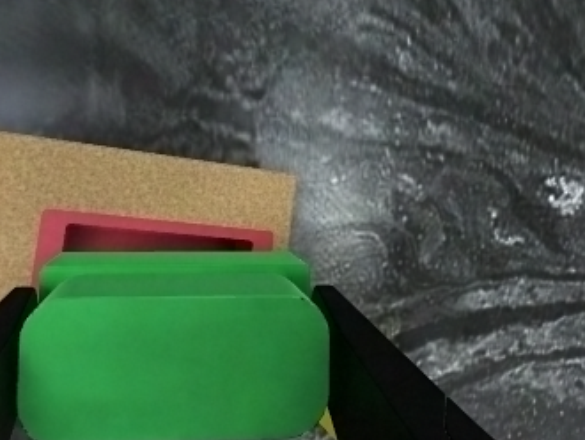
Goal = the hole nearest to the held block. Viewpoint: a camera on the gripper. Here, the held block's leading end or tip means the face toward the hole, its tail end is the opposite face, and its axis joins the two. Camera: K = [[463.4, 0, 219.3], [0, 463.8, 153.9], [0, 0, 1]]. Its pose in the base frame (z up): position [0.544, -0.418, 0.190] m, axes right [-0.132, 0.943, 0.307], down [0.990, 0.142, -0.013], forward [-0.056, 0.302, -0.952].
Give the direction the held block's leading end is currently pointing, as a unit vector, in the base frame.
[-0.01, 0.21, -0.98]

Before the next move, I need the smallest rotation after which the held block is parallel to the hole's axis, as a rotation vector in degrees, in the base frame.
[-12, -1, 0]

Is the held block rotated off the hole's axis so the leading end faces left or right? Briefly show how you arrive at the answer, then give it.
Leading end at (177,309)
30 mm back along its center line: (178,353)
If it were straight, that would be at (208,353)
The difference has a component of 29.3 px left
At about 4.65 px/mm, that's 29.3 / 4.65 = 6.3 mm
Its tail end leans asin(6.3 / 30) = 12° that way, so its leading end points right
Final answer: right

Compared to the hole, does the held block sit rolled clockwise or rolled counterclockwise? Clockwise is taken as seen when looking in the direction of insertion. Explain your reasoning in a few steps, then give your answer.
Across its leading end, its midline runs from (57,311) to (291,308)
Matched to the hole, that would run from (58,297) to (290,322)
So it's rolled about 7° counterclockwise
Final answer: counterclockwise

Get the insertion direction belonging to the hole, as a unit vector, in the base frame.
[0.00, 0.00, -1.00]

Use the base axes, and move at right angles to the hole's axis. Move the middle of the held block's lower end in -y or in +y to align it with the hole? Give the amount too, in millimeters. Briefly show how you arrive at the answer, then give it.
Move right ≈ 0.9 mm, along [-0.14, 0.99, 0.00]
Move down in the image ≈ 0.2 mm, along [0.99, 0.14, 0.00]
y: 0.9 × 0.99 + 0.2 × 0.14 = 0.9 mm
Final answer: 0.9 mm +y

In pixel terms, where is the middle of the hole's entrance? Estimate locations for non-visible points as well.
(159,281)

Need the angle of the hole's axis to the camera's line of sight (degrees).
18

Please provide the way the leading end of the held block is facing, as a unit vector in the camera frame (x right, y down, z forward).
[-0.10, 0.03, 0.99]

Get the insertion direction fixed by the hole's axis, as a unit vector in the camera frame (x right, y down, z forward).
[-0.31, 0.01, 0.95]

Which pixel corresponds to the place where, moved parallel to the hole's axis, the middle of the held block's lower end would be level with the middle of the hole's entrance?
(156,280)
